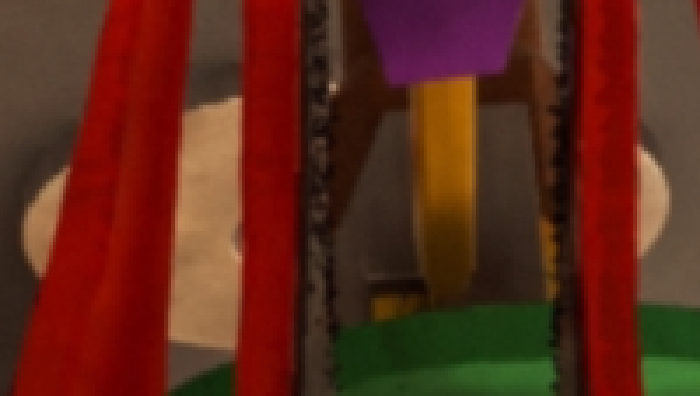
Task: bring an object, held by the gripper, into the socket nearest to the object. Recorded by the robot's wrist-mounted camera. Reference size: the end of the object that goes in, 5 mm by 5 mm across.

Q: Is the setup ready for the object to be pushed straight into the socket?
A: Not yet. Swing the object's rear end 7.7° nearer to the camera, pivoting on its leading end. Turn it 3.9° clockwise, as seen from its rear end. Move the object 3.9 mm to the left and 2.0 mm nearer to the camera. Then guide it straight in.
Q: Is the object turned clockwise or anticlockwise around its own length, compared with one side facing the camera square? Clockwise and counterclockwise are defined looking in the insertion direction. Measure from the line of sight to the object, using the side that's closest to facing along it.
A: Anticlockwise
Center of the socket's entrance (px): (403, 307)
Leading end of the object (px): (445, 275)
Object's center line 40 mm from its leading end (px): (440, 2)
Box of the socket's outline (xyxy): [368, 274, 437, 340]
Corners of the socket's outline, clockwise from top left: (368, 278), (432, 274), (437, 336), (372, 340)
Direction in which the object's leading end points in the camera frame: [0.01, 0.68, 0.74]
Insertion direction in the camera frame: [-0.01, 0.57, 0.82]
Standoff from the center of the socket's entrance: 2.5 mm
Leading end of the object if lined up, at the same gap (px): (402, 296)
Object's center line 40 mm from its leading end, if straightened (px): (449, 63)
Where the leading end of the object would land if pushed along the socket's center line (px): (445, 285)
